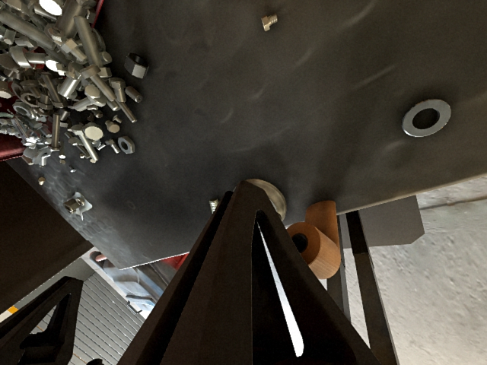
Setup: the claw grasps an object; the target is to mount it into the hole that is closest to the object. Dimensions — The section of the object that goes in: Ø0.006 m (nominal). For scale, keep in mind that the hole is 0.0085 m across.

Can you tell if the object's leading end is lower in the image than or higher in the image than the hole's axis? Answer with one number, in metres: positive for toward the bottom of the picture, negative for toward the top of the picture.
-0.0040

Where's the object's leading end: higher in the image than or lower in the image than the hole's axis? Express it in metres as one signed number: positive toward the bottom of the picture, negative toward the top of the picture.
-0.0040

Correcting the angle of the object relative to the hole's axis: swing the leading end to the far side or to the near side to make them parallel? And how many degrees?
Hard to tell from this view: probably between 2 degrees to the near side and 29 degrees to the far side. I'd look again from closer, or from another side.

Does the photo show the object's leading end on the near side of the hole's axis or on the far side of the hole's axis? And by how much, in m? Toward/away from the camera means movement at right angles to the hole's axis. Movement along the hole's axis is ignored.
0.0113 m to the far side

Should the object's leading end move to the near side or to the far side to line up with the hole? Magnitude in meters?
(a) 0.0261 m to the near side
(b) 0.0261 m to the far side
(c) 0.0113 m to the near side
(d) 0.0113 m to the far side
c
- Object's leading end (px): [278, 219]
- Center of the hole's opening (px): [298, 243]
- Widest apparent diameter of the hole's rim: 18 px
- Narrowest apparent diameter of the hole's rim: 15 px
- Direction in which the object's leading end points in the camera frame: [0.77, 0.50, 0.39]
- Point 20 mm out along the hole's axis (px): [274, 226]
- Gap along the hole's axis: 0.0089 m
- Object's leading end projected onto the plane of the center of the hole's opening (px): [287, 226]
